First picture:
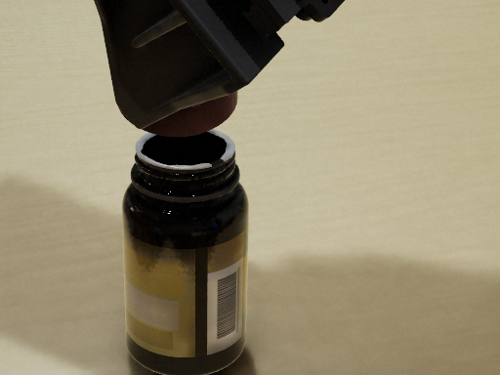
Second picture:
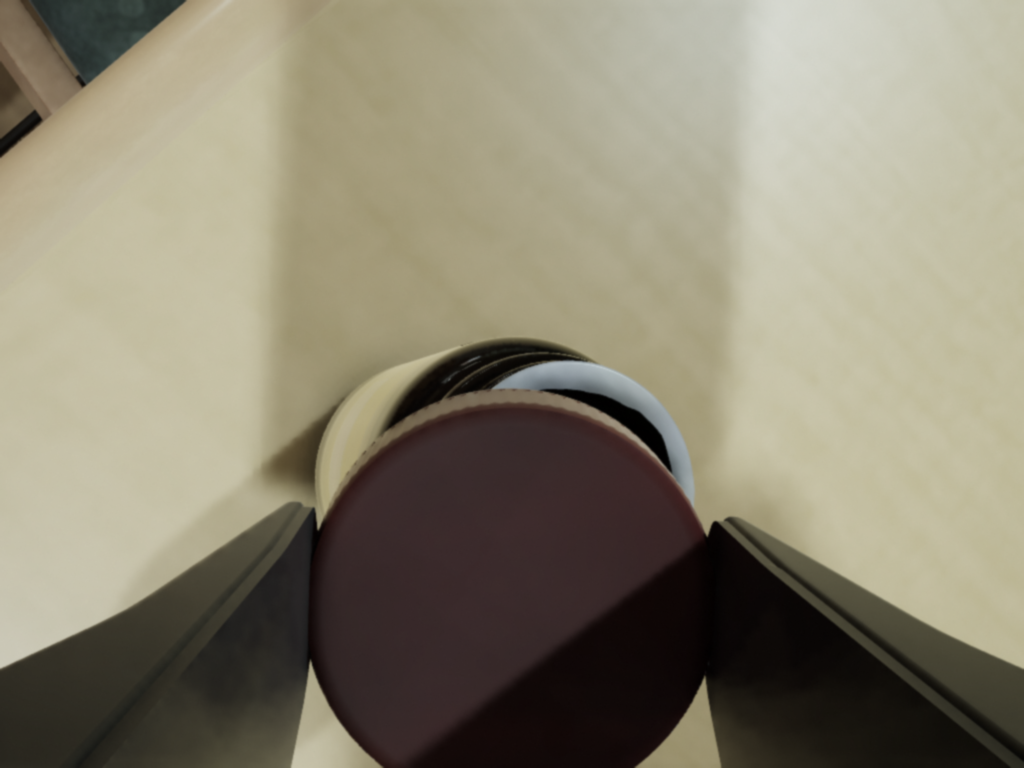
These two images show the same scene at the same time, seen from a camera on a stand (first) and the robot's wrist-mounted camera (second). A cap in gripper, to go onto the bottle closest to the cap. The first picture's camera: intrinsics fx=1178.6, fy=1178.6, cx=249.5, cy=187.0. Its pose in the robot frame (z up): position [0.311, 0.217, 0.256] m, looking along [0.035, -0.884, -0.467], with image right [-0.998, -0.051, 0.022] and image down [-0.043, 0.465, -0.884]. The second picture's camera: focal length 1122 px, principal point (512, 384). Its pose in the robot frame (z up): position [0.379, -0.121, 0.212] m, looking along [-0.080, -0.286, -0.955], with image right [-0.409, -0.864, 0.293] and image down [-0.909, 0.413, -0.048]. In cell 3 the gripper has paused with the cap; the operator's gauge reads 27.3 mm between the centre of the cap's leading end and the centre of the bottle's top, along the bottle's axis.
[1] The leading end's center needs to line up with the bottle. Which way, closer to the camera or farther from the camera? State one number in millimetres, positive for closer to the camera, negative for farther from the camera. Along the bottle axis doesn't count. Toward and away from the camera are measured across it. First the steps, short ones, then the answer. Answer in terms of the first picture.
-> The first picture: leading end at (177, 96), bottle at (185, 145)
The second picture: leading end at (508, 580), bottle at (572, 495)
Let g be the gap along the axis, d the offset away from the first picture's camera, and s the offset to the right in the first picture
s ≈ -2.6 mm
In the first picture it looks 16.5 mm out along the axis: 0.9 g + 0.44 d = 16.5
In the second picture it looks 9.7 mm across the axis (down is positive): -0.63 d + 0.77 s = 9.7
Solving: g = 27.4 mm, d = -18.6 mm
Final answer: -18.6

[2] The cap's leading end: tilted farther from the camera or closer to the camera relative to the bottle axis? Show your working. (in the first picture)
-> If it were straight, the cap would be seen about 67° from end-on
It's seen about 50° from end-on
Its back end leans 67 - 50 = 17° closer to the camera, so its leading end points farther from the camera
Final answer: farther

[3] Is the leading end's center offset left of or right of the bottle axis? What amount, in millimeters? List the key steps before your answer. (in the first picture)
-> Leading end at (177, 96), bottle at (185, 145)
Gap along the axis ≈ 27.3 mm
Pushed straight on, it lands at (177, 169)
Its miss has a component of 7.5 px left
Scale that way ≈ 2.83 px/mm
Offset = 7.5 / 2.83 = 2.7 mm
Final answer: left, 2.7 mm

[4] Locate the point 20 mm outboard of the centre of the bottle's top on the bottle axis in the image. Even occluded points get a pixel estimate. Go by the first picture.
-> (185, 94)

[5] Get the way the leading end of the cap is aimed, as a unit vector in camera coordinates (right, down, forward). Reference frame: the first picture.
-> [-0.03, 0.71, 0.70]

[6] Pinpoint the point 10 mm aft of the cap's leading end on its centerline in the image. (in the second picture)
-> (512, 607)

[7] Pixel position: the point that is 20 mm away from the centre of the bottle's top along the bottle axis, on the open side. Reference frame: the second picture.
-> (631, 503)

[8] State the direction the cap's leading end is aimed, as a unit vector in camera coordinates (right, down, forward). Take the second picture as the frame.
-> [-0.04, -0.09, 0.99]

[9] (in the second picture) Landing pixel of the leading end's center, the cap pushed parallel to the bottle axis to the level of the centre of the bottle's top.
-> (446, 554)

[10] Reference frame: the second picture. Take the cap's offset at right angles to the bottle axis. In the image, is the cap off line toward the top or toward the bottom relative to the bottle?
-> Toward the bottom
